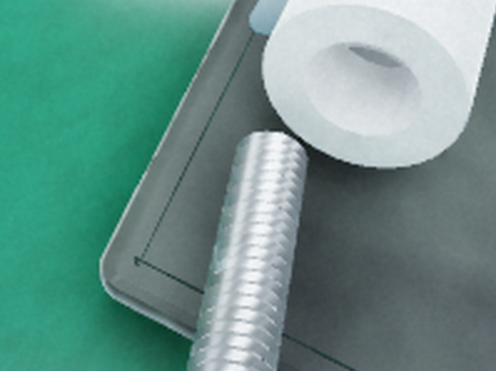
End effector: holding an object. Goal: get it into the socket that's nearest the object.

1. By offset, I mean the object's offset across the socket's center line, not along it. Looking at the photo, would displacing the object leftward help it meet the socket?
No

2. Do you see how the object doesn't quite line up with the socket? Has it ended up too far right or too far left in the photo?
It's ended up too far left.

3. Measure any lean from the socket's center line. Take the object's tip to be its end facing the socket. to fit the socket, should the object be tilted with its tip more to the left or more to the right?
right

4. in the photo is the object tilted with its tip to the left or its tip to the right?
left

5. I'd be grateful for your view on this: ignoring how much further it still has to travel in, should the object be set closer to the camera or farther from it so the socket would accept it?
closer

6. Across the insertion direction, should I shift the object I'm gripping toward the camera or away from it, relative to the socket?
I should shift it toward the camera.

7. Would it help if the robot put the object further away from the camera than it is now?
No
